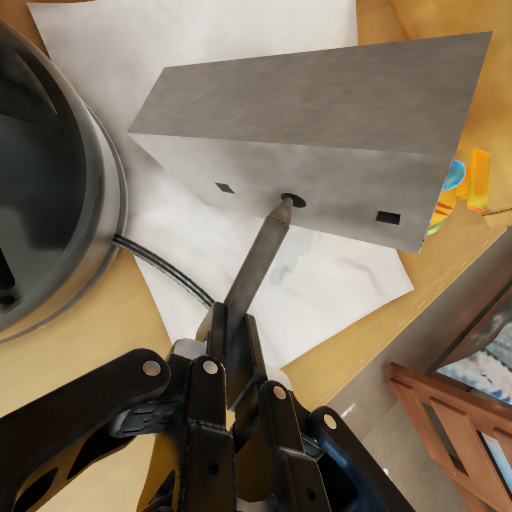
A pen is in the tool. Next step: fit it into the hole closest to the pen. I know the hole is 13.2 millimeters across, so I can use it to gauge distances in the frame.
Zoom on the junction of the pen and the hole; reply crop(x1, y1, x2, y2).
crop(190, 140, 340, 290)
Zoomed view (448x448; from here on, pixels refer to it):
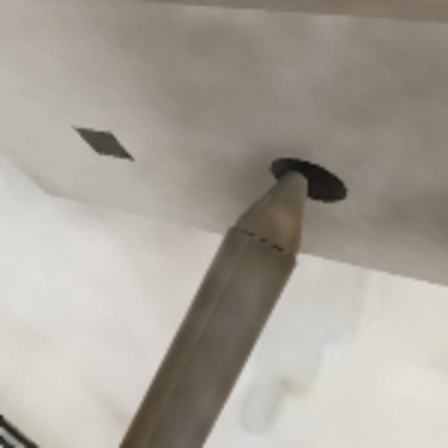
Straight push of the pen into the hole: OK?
Not yet. Swing the pen's tail end 4.2 degrees to the right and 13.9 degrees nearer to the camera, pivoting on its leading end. Shift the pen 1.7 mm to the right and 5.0 mm further from the camera. Then slide it straight in.
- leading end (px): (299, 173)
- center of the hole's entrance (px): (308, 180)
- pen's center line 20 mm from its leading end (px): (241, 288)
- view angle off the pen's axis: 79.9 degrees
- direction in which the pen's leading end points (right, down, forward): [0.45, -0.89, -0.07]
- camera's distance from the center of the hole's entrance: 13.4 cm
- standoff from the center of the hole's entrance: 1.5 mm
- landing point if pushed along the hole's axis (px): (303, 164)
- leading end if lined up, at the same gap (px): (305, 189)
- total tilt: 14.5 degrees
